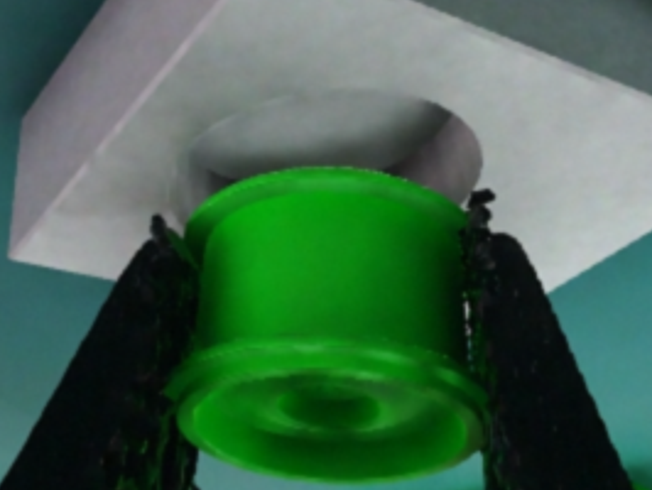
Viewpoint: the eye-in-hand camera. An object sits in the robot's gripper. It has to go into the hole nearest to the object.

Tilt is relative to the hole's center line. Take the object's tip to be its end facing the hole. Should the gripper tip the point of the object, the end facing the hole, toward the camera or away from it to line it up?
Toward the camera

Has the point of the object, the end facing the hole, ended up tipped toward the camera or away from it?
Away from it

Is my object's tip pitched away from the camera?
Yes.

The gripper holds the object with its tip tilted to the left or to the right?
The tip is tilted to the right.
